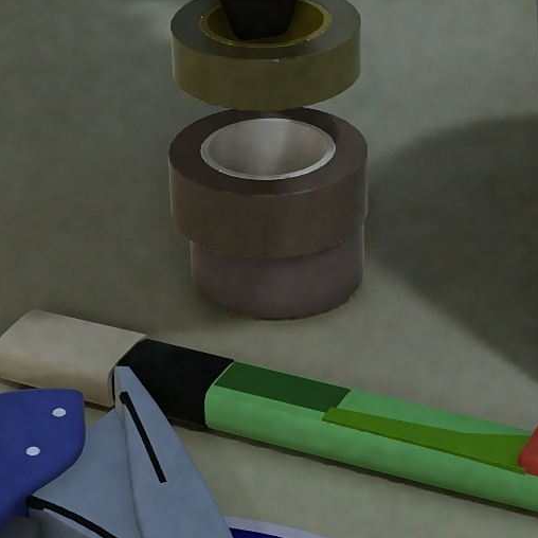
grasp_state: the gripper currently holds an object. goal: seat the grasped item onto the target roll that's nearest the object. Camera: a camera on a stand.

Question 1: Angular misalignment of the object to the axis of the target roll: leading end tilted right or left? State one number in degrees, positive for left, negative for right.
0
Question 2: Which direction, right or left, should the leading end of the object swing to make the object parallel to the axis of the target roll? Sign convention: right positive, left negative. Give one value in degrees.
0
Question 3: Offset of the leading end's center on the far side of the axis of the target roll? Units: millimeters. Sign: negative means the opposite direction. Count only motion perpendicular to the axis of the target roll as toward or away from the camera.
-3.7
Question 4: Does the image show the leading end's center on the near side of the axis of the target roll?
Yes
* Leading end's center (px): [267, 70]
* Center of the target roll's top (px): [267, 147]
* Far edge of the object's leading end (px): [266, 32]
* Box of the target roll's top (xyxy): [168, 104, 367, 194]
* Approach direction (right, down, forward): [0.01, 0.89, 0.46]
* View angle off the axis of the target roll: 63°
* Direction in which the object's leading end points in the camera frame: [0.02, 0.89, 0.45]
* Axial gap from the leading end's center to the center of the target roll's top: 19.3 mm
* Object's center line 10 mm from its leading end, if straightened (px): [266, 25]
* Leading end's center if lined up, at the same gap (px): [265, 62]
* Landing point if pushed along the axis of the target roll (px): [269, 155]
